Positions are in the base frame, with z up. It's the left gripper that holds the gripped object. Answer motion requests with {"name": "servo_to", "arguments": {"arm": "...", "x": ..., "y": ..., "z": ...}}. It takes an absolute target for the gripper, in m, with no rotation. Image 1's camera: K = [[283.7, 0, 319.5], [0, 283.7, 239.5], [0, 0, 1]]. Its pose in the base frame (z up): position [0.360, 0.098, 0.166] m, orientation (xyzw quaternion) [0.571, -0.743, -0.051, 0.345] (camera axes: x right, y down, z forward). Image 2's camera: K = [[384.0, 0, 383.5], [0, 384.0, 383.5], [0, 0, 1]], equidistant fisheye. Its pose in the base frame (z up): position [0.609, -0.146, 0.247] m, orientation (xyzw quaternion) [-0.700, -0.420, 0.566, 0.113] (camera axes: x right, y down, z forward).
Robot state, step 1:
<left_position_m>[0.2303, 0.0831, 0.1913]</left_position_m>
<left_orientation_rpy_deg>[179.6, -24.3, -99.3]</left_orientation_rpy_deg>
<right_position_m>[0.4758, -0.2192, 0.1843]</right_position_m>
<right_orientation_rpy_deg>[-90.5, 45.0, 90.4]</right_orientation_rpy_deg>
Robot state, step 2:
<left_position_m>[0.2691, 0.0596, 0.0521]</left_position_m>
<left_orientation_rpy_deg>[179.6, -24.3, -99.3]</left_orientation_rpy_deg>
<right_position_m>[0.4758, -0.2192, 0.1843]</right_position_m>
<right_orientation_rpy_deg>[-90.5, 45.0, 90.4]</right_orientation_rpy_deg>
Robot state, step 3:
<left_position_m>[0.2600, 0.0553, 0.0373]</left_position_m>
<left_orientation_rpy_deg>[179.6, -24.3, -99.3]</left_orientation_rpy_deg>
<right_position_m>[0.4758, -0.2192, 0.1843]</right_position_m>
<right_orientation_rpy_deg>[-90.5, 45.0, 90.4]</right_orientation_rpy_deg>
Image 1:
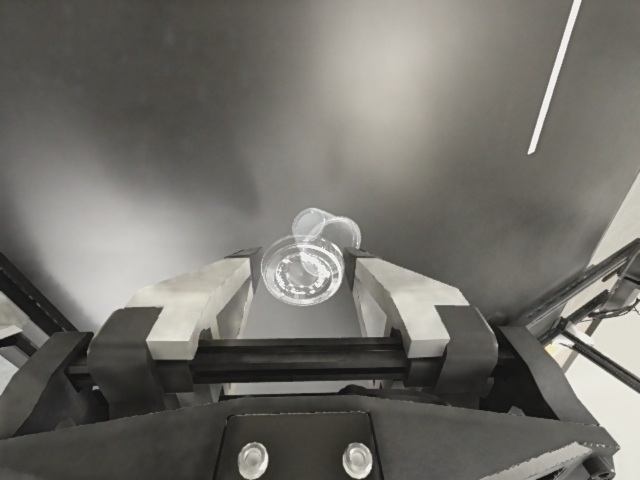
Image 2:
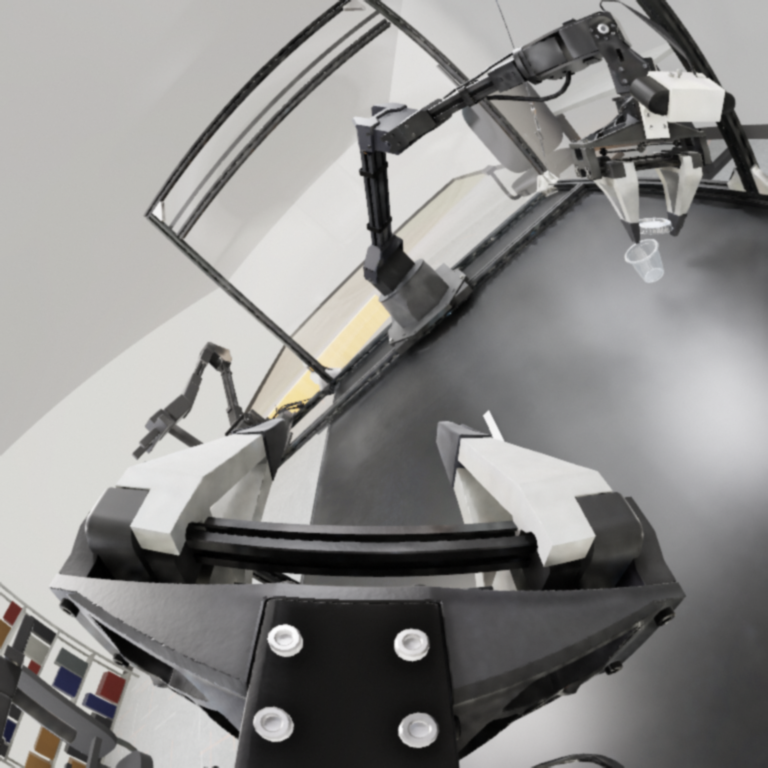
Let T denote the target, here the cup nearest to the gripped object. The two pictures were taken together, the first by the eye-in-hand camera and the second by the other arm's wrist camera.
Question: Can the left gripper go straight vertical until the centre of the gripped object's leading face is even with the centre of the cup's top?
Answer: {"name": "servo_to", "arguments": {"arm": "left", "x": 0.2600, "y": 0.0553, "z": 0.0254}}
